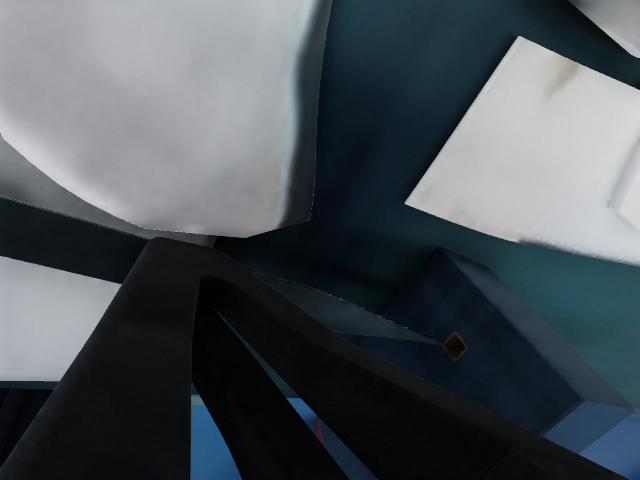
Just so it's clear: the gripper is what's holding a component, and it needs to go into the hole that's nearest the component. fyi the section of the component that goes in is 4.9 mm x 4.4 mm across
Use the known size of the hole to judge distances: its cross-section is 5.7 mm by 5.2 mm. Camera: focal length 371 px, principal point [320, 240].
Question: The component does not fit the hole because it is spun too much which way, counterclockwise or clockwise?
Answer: counterclockwise
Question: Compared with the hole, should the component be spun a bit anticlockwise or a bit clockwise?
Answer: clockwise
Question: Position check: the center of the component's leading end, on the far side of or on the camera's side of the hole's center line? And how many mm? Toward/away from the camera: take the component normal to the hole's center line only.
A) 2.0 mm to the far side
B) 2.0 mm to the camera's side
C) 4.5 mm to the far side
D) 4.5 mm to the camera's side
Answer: C
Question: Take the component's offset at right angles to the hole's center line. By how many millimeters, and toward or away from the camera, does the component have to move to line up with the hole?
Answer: 4.5 mm toward the camera.
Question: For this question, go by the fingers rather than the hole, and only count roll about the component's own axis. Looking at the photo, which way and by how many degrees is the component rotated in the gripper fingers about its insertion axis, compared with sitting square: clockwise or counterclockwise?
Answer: counterclockwise, 22°
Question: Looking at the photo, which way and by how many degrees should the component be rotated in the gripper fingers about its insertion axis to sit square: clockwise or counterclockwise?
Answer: clockwise, 22°
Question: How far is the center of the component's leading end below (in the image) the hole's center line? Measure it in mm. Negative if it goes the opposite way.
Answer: -0.2
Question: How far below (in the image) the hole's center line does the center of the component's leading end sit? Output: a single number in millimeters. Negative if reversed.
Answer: -0.2
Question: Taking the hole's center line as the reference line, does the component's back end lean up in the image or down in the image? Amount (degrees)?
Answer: Up, 1°
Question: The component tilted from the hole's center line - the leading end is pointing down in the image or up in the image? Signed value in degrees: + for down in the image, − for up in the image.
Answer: +1
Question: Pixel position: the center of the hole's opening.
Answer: [454, 346]
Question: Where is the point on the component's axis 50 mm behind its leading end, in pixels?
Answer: [298, 303]
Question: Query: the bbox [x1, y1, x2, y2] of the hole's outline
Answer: [444, 333, 465, 359]
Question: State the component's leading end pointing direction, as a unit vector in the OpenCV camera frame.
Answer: [0.82, 0.31, 0.48]
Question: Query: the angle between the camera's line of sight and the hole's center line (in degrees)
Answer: 38°
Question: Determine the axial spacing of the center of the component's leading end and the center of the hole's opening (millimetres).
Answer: 2.1 mm
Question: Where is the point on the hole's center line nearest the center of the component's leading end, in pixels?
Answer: [450, 345]
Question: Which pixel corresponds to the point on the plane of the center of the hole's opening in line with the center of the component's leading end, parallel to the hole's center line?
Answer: [442, 342]
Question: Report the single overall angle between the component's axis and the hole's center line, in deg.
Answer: 1°
